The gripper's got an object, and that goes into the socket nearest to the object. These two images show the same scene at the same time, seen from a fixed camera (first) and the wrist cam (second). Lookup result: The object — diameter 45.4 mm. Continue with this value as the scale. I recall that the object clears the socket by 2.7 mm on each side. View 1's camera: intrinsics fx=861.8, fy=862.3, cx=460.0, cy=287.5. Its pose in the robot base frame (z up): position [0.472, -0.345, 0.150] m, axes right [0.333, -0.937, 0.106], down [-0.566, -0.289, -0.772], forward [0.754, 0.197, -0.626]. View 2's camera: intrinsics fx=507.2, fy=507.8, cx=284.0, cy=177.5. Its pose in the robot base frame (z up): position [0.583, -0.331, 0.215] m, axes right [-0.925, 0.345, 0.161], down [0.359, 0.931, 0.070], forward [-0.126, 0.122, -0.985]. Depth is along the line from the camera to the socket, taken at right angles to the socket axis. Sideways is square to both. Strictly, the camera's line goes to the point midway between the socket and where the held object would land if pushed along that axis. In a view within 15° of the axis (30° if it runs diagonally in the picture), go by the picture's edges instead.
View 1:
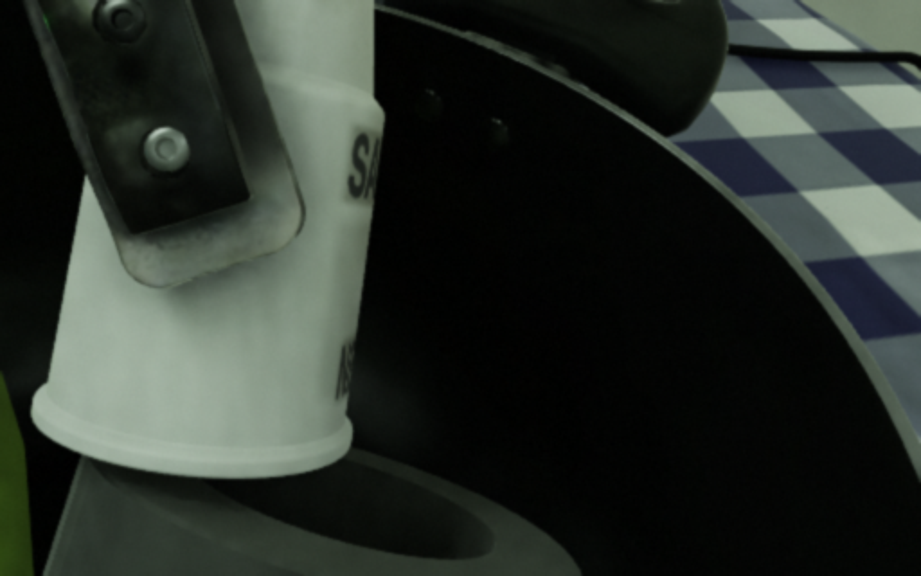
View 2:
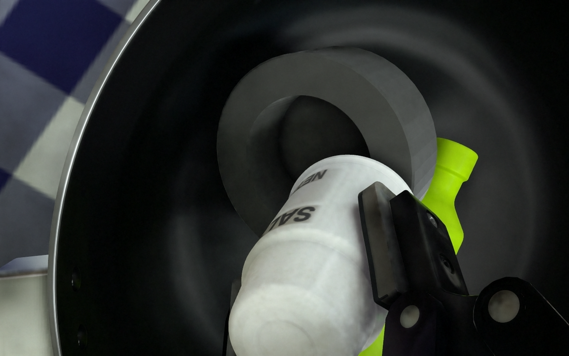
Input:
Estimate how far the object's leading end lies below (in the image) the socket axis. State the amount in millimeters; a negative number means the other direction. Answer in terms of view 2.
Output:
24.5
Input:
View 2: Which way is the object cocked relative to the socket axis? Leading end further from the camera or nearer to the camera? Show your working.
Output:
Leading end at [351, 217]
50 mm back along its center line: [310, 297]
If it were straight, that would be at [279, 285]
The difference has a component of 16.1 px nearer to the camera
At about 2.97 px/mm, that's 16.1 / 2.97 = 5.4 mm
Its back end leans asin(5.4 / 50) = 6° that way, so its leading end points further from the camera
=> further
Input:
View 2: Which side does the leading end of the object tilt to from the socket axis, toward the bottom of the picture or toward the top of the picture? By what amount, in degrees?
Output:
8° up
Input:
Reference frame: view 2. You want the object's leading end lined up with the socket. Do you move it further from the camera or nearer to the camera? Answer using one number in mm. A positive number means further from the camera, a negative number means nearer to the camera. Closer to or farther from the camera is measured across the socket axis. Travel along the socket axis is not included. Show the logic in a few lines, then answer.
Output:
View 2: leading end at [351, 217], socket at [305, 165]
View 1: leading end at [199, 423], socket at [345, 493]
Let g be the gap along the axis, d the offset away from view 2's camera, and s the offset downward in view 2
s ≈ 24.5 mm
In view 2 it looks -4.6 mm out along the axis: 0.53 g + 0.84 d - 0.11 s = -4.6
In view 1 it looks 3.6 mm out along the axis: 0.97 g + 0.24 d - 0.02 s = 3.6
Solving: g = 5.7 mm, d = -5.8 mm
=> 5.8
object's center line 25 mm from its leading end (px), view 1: [225, 258]
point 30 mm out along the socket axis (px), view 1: [401, 314]
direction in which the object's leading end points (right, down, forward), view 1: [-0.18, 0.98, 0.10]
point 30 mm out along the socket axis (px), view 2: [261, 191]
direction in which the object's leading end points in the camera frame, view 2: [0.33, -0.34, 0.88]
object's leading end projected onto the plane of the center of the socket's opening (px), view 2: [358, 212]
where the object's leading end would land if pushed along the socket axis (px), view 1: [187, 460]
